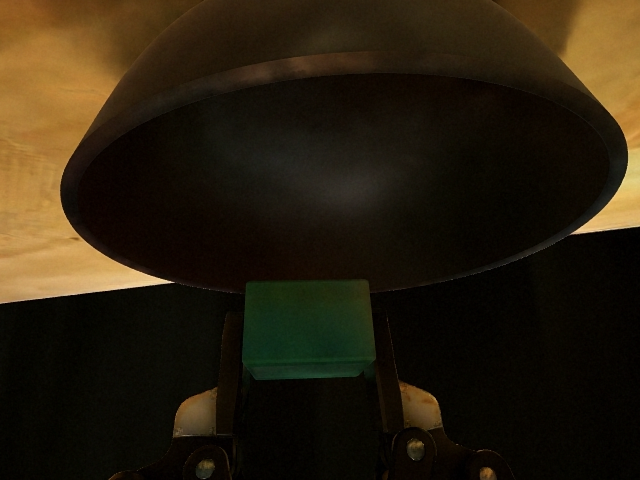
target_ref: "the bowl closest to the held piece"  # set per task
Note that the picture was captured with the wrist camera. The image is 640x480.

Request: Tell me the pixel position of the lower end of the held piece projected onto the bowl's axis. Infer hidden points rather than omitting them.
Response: (341, 291)
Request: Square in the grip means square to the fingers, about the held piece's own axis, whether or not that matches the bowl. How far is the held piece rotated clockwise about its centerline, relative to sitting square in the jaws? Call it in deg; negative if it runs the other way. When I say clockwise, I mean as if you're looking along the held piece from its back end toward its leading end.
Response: 1
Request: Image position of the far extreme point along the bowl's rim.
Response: (334, 293)
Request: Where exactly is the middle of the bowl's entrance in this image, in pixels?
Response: (338, 245)
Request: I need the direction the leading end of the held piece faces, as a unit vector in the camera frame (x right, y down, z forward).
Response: [-0.04, -0.89, 0.46]
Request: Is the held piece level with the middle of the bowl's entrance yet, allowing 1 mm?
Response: No
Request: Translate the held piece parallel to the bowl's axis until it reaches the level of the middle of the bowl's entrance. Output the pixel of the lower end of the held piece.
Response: (305, 253)
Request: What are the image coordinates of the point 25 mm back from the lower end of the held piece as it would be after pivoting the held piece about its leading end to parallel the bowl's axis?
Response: (308, 369)
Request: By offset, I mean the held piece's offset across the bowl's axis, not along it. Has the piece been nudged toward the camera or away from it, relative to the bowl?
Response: Away from it
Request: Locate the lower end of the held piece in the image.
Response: (306, 297)
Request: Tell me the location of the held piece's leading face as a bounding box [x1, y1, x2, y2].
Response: [245, 277, 369, 312]
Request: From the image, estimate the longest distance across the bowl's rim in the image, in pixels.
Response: 539 px
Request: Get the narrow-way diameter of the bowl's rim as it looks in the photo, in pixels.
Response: 214 px
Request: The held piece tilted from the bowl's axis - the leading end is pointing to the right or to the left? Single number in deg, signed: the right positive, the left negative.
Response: 0
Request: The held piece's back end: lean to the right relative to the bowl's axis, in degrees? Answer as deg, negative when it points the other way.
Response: 0
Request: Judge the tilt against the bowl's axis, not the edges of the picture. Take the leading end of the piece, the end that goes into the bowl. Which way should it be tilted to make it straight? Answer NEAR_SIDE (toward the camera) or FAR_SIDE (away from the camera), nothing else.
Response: NEAR_SIDE
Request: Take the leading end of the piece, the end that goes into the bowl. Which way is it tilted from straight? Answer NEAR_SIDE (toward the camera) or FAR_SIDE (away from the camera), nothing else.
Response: FAR_SIDE
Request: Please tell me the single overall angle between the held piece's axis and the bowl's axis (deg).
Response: 7°
